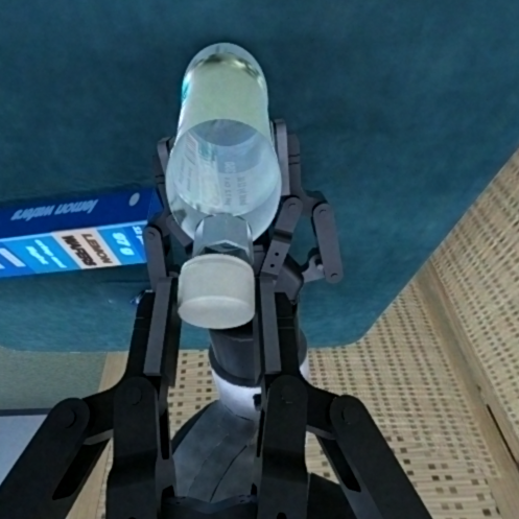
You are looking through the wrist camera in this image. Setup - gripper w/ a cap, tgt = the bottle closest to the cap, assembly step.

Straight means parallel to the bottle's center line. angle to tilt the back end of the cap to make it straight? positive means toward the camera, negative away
+7°

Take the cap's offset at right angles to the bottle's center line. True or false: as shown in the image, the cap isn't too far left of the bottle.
False

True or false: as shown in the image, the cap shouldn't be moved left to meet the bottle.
True

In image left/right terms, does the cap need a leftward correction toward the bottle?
No

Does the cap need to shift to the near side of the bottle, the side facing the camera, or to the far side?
near

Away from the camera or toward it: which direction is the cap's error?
Away from the camera.
